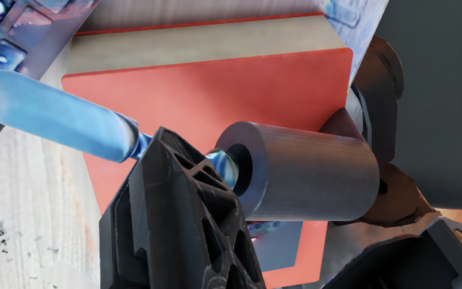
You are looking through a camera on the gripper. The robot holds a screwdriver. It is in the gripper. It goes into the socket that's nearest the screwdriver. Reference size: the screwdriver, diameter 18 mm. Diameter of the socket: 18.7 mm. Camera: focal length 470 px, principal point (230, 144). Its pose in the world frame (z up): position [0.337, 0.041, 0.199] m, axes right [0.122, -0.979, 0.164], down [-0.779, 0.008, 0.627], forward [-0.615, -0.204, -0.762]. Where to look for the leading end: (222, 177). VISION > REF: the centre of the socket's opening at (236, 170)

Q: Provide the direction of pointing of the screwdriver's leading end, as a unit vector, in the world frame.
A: [-0.53, -0.84, -0.11]
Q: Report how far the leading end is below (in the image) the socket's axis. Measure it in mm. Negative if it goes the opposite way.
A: +2.8
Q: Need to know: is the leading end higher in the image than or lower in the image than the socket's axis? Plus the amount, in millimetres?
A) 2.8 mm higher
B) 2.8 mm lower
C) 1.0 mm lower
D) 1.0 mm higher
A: B
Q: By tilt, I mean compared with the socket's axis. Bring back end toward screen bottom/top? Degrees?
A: Toward screen bottom, 14°
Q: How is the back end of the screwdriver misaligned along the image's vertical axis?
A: Tilted up
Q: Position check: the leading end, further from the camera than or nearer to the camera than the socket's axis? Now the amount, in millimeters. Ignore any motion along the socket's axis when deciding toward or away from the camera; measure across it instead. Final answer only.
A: 4.5 mm further
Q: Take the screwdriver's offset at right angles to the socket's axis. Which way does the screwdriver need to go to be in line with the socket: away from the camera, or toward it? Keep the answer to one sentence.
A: It needs to go toward the camera.
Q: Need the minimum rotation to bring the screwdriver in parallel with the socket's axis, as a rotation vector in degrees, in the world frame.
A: [6, -5, 12]
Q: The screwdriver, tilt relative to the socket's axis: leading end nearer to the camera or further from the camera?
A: further
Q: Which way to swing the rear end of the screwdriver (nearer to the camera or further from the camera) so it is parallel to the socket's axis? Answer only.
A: further
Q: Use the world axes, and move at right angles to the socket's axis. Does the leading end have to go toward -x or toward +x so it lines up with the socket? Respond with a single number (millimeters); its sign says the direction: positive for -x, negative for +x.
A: -4.7
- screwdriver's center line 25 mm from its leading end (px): (163, 154)
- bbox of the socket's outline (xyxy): [221, 143, 252, 197]
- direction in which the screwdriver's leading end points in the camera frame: [0.74, 0.33, 0.58]
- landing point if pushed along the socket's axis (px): (228, 177)
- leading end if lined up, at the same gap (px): (230, 169)
